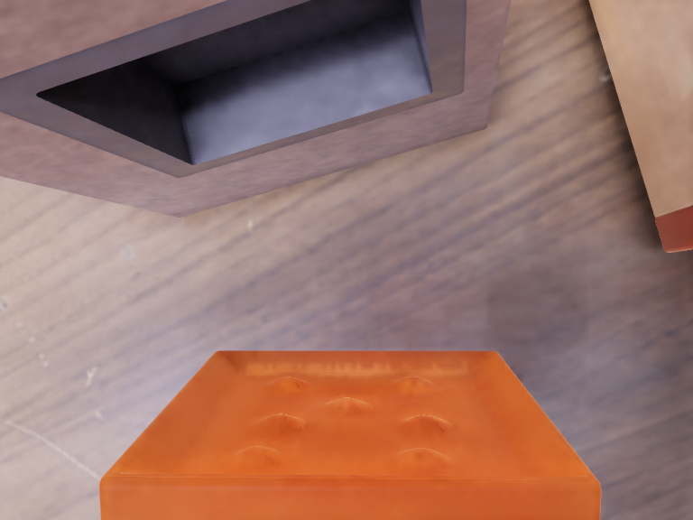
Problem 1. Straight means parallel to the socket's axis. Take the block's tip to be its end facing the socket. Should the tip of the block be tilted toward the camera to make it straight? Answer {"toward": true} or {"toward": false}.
{"toward": false}
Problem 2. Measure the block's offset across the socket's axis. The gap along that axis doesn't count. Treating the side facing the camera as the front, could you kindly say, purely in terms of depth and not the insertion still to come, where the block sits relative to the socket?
In front of it
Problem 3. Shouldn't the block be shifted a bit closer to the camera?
No
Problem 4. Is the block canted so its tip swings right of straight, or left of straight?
Right
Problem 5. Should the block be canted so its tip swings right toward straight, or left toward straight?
Left
